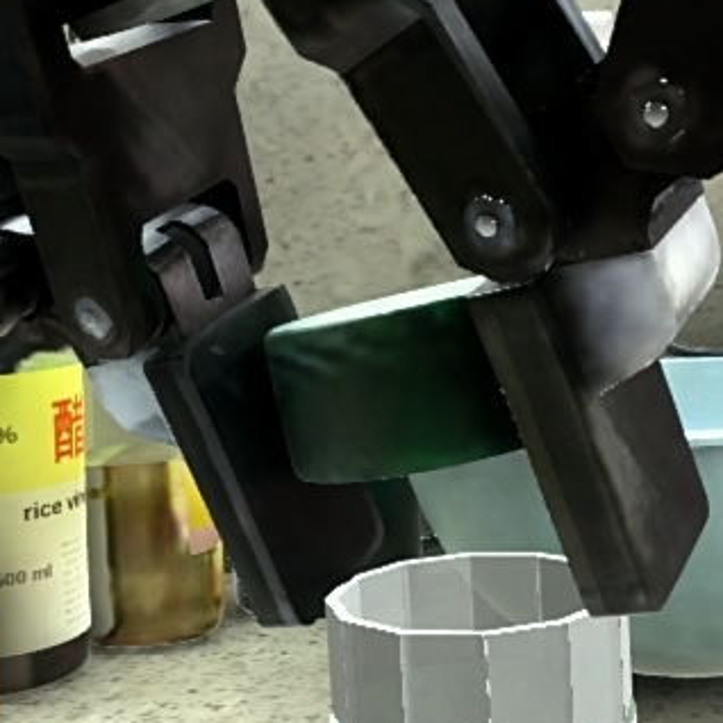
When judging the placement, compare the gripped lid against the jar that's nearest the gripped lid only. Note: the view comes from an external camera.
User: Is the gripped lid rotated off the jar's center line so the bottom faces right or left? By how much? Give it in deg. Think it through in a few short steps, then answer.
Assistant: Bottom at [464, 434]
10 mm back along its center line: [445, 353]
If it were straight, that would be at [460, 351]
The difference has a component of 14.6 px left
At about 8.42 px/mm, that's 14.6 / 8.42 = 1.7 mm
Its rear end leans asin(1.7 / 10) = 10° that way, so its bottom points right
Answer: Right, 10°

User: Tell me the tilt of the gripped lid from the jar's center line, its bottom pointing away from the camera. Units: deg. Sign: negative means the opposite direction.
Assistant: +1
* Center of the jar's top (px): [476, 589]
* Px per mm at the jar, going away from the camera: 2.3
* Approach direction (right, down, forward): [0.06, 1.00, 0.07]
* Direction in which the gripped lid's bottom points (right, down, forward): [0.23, 0.97, 0.08]
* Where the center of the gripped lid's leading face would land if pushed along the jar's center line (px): [473, 589]
